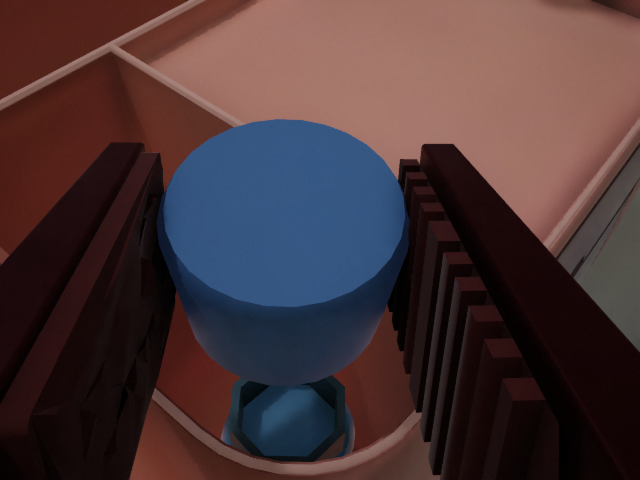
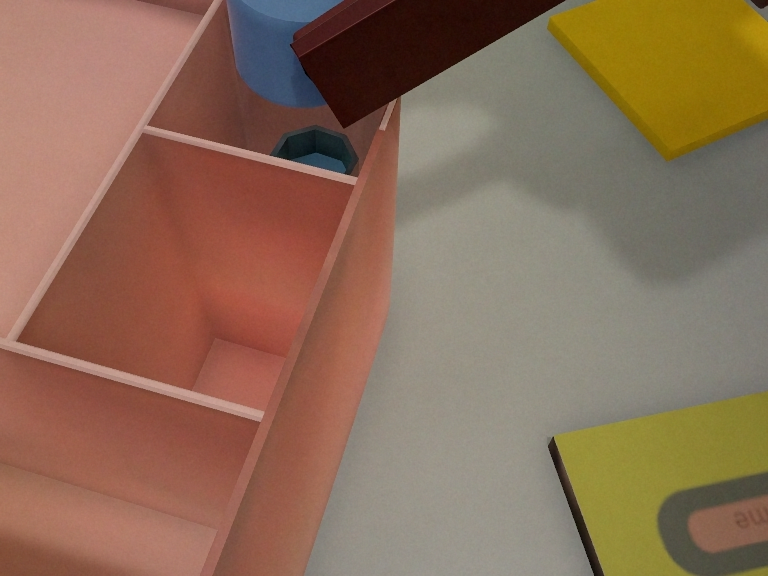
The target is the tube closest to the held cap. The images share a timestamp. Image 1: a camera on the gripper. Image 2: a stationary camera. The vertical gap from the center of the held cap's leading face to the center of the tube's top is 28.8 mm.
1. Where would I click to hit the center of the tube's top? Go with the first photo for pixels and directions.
(288,407)
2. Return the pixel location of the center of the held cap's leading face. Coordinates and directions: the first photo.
(285,301)
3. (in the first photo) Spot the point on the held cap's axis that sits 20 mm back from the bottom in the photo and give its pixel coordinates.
(285,208)
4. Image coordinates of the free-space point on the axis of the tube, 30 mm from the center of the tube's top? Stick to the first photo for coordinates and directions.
(286,307)
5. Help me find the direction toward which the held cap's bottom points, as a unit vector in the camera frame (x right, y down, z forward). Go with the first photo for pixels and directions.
[-0.05, 0.59, 0.81]
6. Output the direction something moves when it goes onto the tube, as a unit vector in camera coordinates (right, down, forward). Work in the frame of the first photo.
[-0.03, 0.64, 0.77]
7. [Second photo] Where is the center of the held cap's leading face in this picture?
(300,66)
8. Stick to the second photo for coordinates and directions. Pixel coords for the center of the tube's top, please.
(313,157)
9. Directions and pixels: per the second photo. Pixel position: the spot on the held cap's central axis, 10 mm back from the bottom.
(301,25)
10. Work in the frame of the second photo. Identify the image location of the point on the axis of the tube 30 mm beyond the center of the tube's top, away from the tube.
(308,58)
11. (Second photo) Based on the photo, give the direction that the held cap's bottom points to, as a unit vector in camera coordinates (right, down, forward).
[-0.09, 0.56, 0.82]
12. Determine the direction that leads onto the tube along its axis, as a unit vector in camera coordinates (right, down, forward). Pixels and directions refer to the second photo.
[-0.04, 0.53, 0.85]
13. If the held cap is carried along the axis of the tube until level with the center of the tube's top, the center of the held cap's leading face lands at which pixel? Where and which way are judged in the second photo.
(306,160)
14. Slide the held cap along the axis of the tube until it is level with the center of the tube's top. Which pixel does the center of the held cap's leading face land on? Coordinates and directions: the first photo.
(287,397)
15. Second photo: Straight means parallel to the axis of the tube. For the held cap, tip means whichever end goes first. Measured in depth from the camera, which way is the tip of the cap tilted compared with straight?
Toward the camera
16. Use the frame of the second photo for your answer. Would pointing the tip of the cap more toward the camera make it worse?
Yes
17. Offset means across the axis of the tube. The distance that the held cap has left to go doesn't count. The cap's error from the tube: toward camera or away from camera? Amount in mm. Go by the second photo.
Toward camera, 0.8 mm.
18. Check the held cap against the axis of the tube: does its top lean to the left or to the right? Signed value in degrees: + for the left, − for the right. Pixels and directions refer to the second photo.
-3
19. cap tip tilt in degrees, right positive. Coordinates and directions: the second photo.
-3
